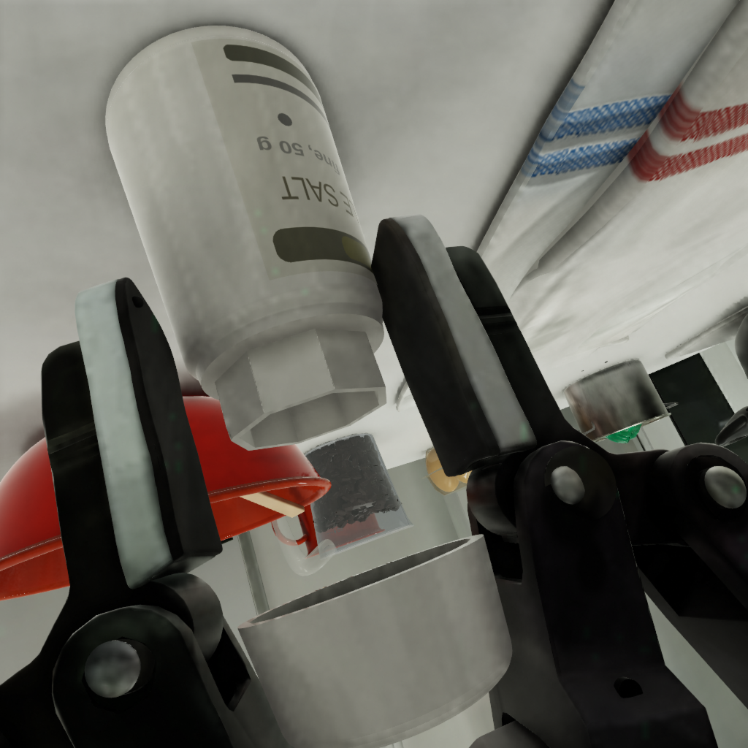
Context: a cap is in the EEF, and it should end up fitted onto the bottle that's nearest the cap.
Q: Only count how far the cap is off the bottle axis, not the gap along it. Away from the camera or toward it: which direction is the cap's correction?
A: Away from the camera.
